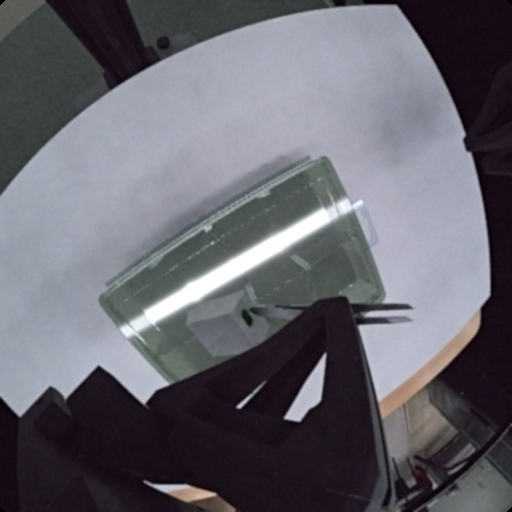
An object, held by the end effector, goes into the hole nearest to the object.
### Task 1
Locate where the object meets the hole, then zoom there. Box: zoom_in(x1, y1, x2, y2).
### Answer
zoom_in(210, 250, 310, 350)
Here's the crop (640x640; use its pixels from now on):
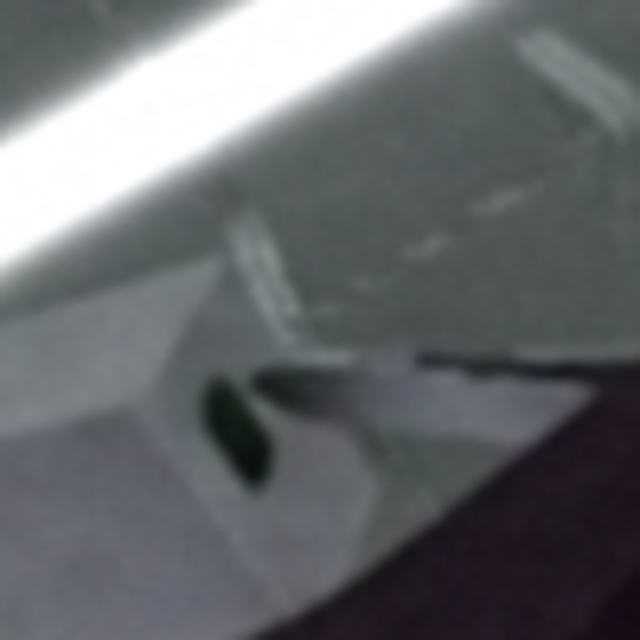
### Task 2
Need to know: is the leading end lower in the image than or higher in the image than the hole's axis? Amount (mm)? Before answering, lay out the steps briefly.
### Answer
Leading end at [254, 385], hole at [238, 433]
Gap along the axis ≈ 3.1 mm
Pushed straight in, it lands at [226, 392]
Its miss has a component of 43.0 px up in the image
Scale that way ≈ 10.99 px/mm
Offset = 43.0 / 10.99 = 3.9 mm
=> 3.9 mm higher
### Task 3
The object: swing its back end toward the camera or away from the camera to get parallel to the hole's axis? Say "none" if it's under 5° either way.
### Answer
away
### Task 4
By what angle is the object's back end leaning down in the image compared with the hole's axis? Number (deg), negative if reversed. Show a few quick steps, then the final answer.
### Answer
Leading end at [254, 385]
30 mm back along its center line: [510, 397]
If it were straight, that would be at [554, 303]
The difference has a component of 78.5 px down in the image
At about 12.75 px/mm, that's 78.5 / 12.75 = 6.2 mm
Its back end leans asin(6.2 / 30) = 12° that way, so its leading end points up in the image
=> 12
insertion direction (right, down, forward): [-0.81, 0.32, 0.49]
